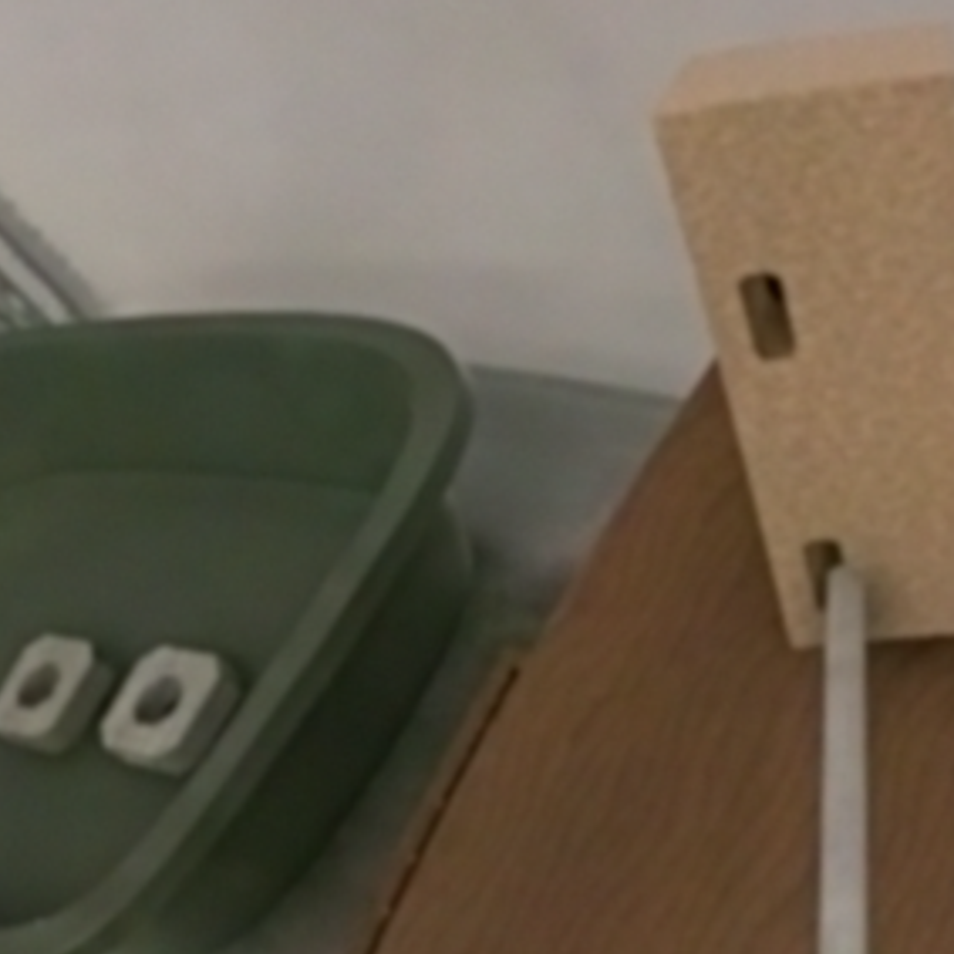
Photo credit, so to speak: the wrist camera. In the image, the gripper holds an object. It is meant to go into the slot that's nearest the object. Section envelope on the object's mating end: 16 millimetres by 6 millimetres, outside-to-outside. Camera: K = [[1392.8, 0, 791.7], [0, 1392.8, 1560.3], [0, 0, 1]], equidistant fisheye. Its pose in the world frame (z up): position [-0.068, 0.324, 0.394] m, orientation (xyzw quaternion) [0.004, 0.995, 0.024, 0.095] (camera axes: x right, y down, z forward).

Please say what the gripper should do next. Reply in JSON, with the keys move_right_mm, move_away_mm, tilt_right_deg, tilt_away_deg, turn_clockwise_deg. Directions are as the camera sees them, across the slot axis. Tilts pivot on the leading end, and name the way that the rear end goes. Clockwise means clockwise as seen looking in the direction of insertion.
{"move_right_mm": -3.5, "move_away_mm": -2.0, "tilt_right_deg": -2, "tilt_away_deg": -2, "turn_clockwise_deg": -9}
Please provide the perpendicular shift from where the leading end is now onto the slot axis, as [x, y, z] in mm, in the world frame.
[3.0, -0.9, 2.5]
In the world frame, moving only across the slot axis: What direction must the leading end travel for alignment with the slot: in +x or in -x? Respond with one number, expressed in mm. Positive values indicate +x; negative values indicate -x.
3.0
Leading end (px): x=846, y=600
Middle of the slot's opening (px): x=827, y=576
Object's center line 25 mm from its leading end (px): x=845, y=680
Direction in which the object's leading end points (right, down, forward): [0.03, -0.96, 0.27]
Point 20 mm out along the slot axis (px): x=823, y=634
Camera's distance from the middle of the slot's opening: 27.1 cm
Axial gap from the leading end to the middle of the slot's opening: 5.1 mm
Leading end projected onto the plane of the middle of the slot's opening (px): x=846, y=586
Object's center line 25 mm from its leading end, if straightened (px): x=841, y=676
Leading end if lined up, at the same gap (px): x=826, y=590
